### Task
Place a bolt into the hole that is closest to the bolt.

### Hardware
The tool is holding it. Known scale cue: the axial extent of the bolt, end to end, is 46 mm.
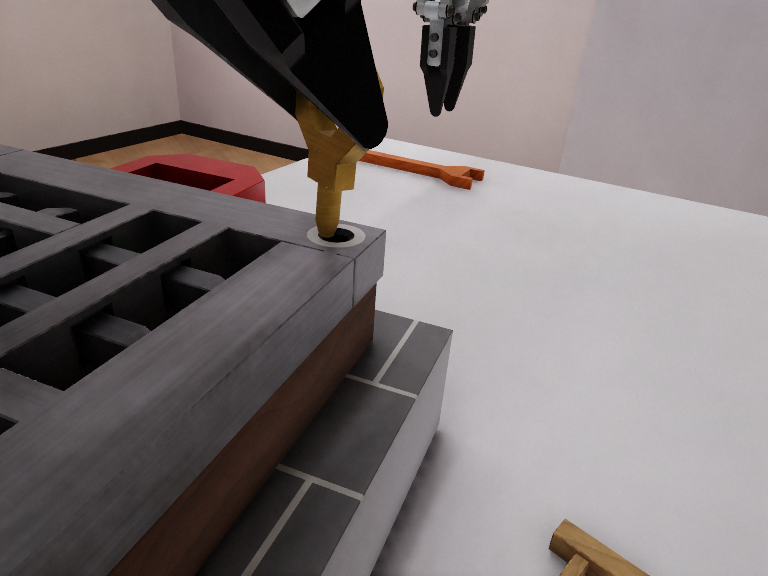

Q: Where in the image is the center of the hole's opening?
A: (336, 235)
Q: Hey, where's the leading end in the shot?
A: (326, 235)
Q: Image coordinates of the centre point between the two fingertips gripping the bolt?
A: (340, 132)
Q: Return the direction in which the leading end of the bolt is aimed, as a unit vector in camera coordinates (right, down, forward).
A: [-0.12, 0.88, 0.45]
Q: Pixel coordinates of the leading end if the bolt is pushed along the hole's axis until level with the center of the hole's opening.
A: (326, 238)
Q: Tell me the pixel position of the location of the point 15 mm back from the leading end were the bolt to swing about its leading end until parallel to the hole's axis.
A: (327, 177)
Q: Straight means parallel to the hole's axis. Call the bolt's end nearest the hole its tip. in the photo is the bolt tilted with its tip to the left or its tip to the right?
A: left
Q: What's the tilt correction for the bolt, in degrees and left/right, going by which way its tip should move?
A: 3° right
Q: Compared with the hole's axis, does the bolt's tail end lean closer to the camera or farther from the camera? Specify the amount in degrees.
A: 2° farther
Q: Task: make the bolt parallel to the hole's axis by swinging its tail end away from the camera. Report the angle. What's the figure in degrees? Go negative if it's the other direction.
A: -2
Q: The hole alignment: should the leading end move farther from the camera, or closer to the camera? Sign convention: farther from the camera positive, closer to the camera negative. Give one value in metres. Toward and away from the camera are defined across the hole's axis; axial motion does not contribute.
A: 0.0020
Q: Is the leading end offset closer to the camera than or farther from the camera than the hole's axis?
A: Closer
